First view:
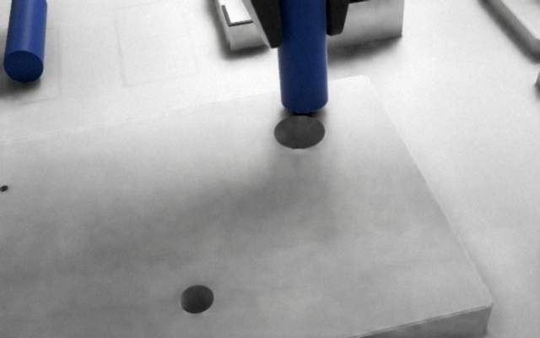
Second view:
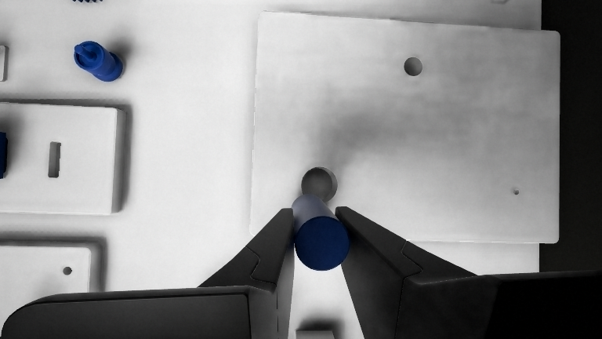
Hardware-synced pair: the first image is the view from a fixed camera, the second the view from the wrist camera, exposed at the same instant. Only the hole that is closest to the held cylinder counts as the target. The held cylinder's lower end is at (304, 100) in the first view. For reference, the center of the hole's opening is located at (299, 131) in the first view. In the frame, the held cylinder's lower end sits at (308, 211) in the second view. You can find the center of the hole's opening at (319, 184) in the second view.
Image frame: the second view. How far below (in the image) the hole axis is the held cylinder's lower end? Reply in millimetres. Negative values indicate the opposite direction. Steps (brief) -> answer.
Leading end at (308, 211), hole at (319, 184)
Gap along the axis ≈ 2.9 mm
Pushed straight in, it lands at (307, 210)
Its miss has a component of 25.9 px toward the bottom of the picture
Scale that way ≈ 2.16 px/mm
Offset = 25.9 / 2.16 = 12.0 mm
Final answer: 12.0

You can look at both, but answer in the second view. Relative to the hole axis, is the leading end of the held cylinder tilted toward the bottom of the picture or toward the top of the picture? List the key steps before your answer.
Leading end at (308, 211)
30 mm back along its center line: (315, 227)
If it were straight, that would be at (315, 220)
The difference has a component of 6.9 px toward the bottom of the picture
At about 2.85 px/mm, that's 6.9 / 2.85 = 2.4 mm
Its back end leans asin(2.4 / 30) = 5° that way, so its leading end points toward the top of the picture
Final answer: up

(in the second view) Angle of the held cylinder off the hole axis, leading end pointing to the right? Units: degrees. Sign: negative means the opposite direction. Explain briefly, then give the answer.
Leading end at (308, 211)
30 mm back along its center line: (315, 227)
If it were straight, that would be at (315, 220)
The difference has a component of 0.1 px to the left
At about 2.82 px/mm, that's 0.1 / 2.82 = 0.0 mm
Its back end leans asin(0.0 / 30) = 0° that way
Final answer: 0

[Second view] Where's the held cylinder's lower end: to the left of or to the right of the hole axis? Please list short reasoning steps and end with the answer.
Leading end at (308, 211), hole at (319, 184)
Gap along the axis ≈ 2.9 mm
Pushed straight in, it lands at (307, 210)
Its miss has a component of 12.0 px to the left
Scale that way ≈ 2.14 px/mm
Offset = 12.0 / 2.14 = 5.6 mm
Final answer: left
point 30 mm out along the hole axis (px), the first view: (296, 56)
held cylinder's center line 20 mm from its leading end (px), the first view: (301, 48)
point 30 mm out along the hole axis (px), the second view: (329, 186)
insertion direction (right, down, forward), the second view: [-0.06, 0.03, 1.00]
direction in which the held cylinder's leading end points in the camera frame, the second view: [-0.06, -0.05, 1.00]
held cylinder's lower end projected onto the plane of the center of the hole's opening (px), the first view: (304, 106)
